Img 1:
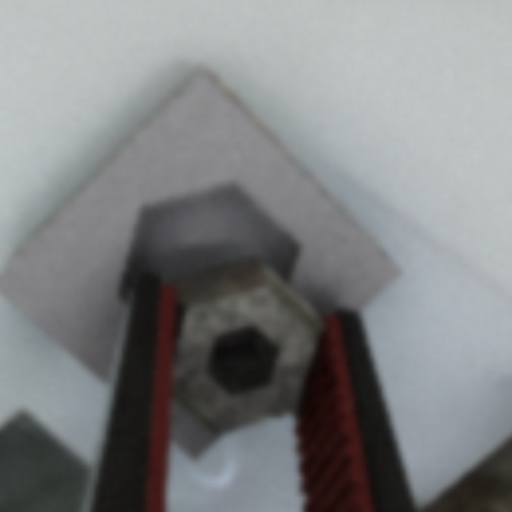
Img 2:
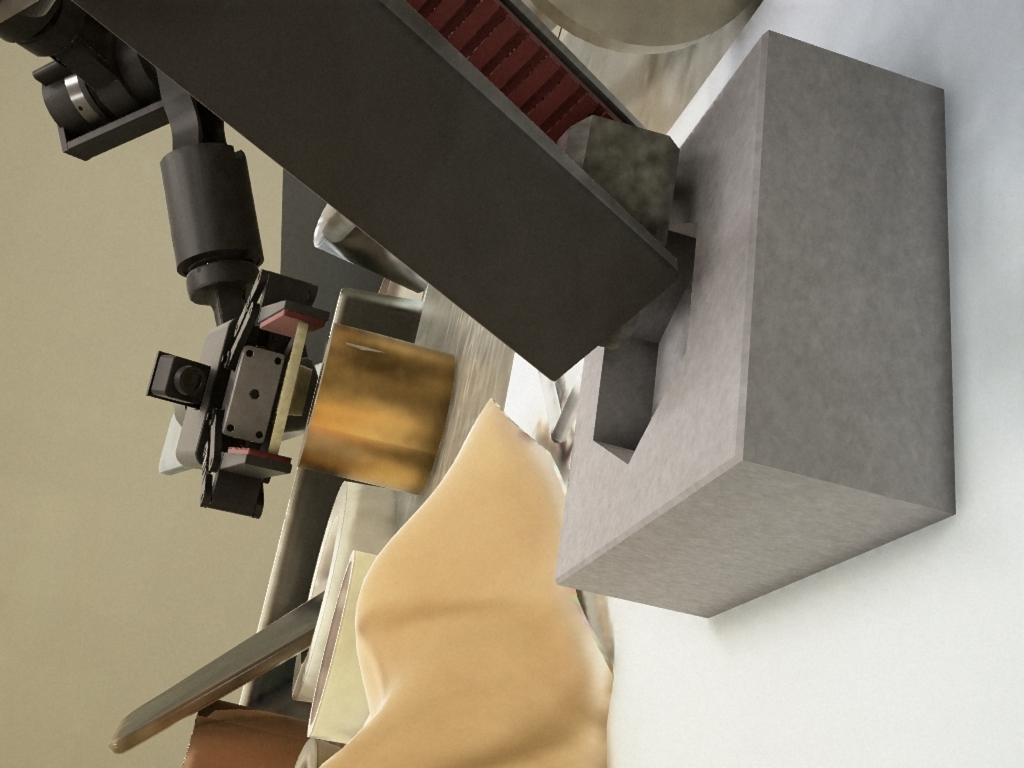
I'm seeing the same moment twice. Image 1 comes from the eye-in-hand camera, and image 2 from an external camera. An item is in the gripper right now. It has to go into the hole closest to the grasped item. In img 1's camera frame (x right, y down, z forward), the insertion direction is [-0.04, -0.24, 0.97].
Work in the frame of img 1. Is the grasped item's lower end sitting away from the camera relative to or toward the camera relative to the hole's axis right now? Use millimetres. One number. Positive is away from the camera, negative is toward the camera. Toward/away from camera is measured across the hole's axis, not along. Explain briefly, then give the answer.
Img 1: leading end at (230,330), hole at (209,271)
Img 2: leading end at (643,248), hole at (641,338)
Let g be the gap along the axis, d the offset away from img 1's camera, and s the offset to the right in img 1
s ≈ 3.2 mm
In img 1 it looks 12.6 mm out along the axis: 0.34 g + 0.94 d - 0.03 s = 12.6
In img 2 it looks 3.3 mm out along the axis: 0.96 g - 0.05 d + 0.29 s = 3.3
Solving: g = 3.1 mm, d = 12.4 mm
Answer: +12.4

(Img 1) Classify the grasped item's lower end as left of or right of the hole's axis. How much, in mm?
Right, 3.2 mm

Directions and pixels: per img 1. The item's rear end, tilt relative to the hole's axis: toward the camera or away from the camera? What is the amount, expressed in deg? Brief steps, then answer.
Leading end at (230,330)
10 mm back along its center line: (238,349)
If it were straight, that would be at (233,351)
The difference has a component of 1.6 px toward the camera
At about 4.65 px/mm, that's 1.6 / 4.65 = 0.3 mm
Its rear end leans asin(0.3 / 10) = 2° that way, so its leading end points away from the camera
Answer: Toward, 2°
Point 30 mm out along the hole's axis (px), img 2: (444,285)
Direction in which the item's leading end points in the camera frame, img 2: [0.97, 0.24, 0.09]
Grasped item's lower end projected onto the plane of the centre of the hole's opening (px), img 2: (662,254)
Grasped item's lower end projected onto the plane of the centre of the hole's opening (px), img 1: (230,324)
